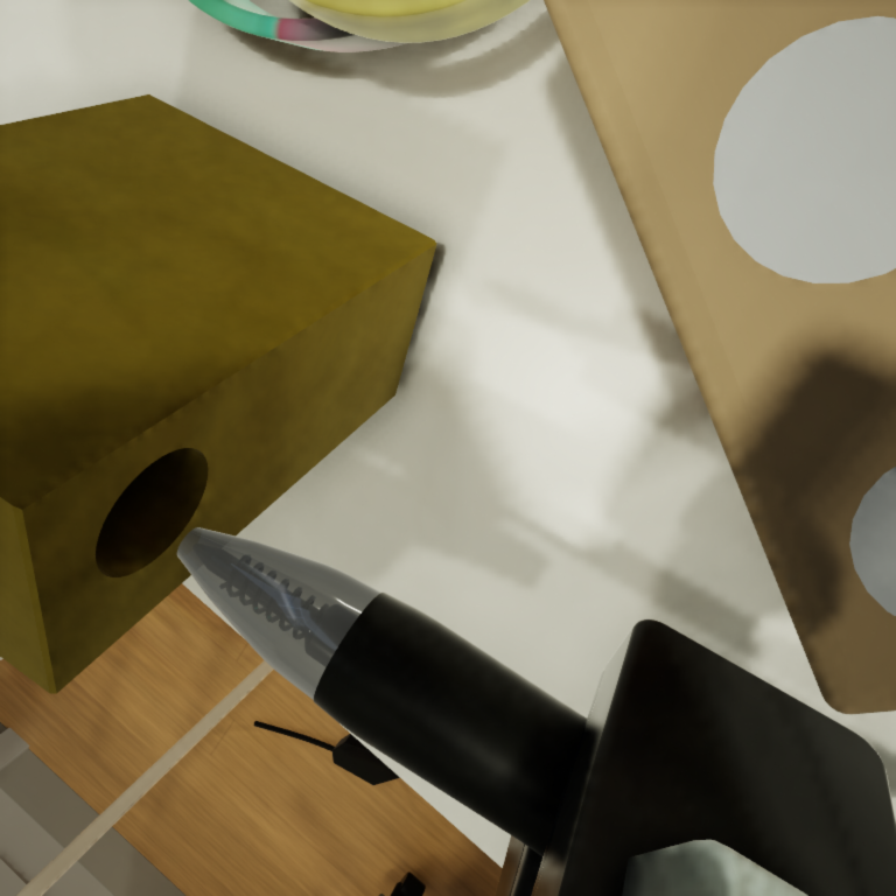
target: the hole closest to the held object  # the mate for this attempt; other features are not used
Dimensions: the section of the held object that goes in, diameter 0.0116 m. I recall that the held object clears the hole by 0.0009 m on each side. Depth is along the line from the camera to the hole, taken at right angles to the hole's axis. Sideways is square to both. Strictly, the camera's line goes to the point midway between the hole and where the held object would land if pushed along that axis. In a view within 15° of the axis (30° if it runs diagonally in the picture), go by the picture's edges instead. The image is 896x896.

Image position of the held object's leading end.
(189, 542)
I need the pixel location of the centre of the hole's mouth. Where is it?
(156, 512)
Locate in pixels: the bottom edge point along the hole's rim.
(106, 576)
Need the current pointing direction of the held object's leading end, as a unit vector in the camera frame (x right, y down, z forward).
[-0.85, -0.49, 0.18]
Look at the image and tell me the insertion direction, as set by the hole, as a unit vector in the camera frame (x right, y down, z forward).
[-0.85, -0.49, 0.20]
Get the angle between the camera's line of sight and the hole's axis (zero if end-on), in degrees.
63
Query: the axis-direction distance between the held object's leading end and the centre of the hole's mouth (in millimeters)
3.4
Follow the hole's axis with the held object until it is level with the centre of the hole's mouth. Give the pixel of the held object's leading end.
(160, 523)
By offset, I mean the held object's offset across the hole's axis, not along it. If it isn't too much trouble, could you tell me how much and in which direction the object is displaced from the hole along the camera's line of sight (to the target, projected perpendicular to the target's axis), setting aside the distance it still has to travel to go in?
2.1 mm away from the camera
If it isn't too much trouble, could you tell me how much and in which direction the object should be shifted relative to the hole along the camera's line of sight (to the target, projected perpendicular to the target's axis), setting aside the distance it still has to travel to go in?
2.1 mm toward the camera
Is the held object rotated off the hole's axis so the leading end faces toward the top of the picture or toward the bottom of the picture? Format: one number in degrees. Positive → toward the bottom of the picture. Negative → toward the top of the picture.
1
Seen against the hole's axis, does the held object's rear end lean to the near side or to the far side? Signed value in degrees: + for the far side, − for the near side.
1
